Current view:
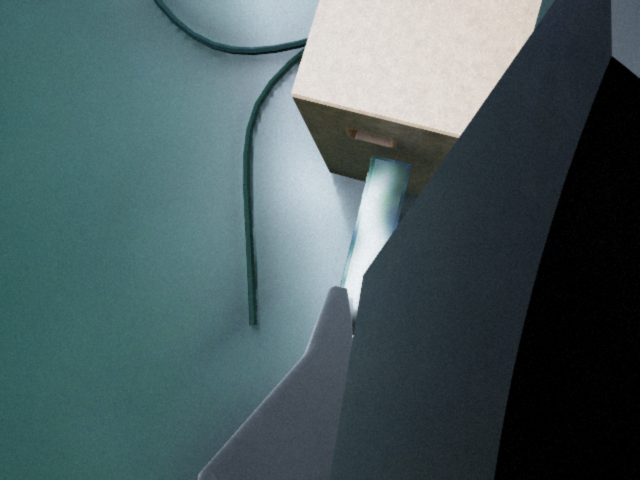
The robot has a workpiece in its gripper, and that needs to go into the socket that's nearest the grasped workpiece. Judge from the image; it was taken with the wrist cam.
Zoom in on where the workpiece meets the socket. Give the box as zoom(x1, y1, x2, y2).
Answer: zoom(290, 120, 520, 350)
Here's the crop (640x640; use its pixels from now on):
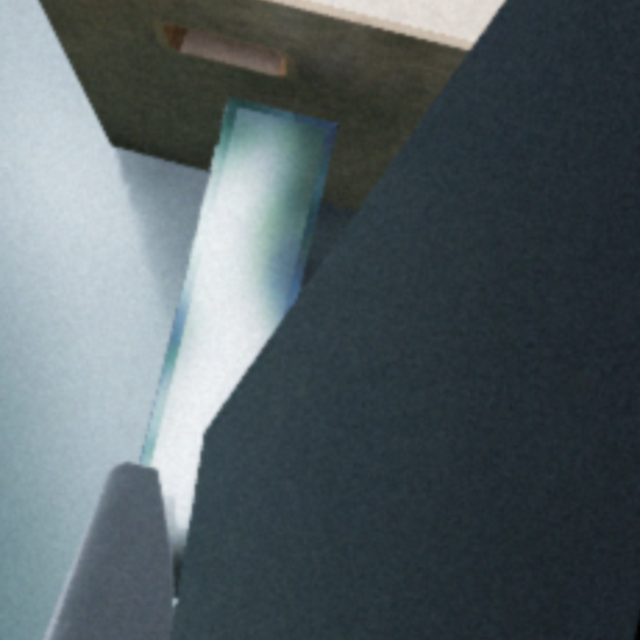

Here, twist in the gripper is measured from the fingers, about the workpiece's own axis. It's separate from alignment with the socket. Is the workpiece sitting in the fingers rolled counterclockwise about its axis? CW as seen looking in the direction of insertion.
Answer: Yes

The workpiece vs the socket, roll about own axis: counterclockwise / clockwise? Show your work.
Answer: Across its leading end, its midline runs from x=229, y=98 to x=335, y=130
Matched to the socket, that would run from x=228, y=100 to x=335, y=128
So it's rolled about 8° clockwise
=> Clockwise

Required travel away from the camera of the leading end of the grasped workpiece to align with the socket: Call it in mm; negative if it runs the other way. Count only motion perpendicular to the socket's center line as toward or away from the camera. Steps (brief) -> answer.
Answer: Leading end at x=282, y=114, socket at x=225, y=51
Gap along the axis ≈ 4.2 mm
Pushed straight in, it lands at x=296, y=65
Its miss has a component of 5.0 px towards the camera
Scale that way ≈ 3.07 px/mm
Offset = 5.0 / 3.07 = 1.6 mm
=> 1.6

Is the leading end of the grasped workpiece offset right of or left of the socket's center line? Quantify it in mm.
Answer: 5.9 mm right

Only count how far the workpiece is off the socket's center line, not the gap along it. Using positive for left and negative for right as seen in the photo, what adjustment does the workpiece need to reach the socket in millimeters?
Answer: +5.9 mm

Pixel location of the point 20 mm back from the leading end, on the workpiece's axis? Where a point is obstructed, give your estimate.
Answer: x=212, y=347

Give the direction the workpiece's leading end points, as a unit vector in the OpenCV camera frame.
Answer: [0.29, -0.95, 0.09]
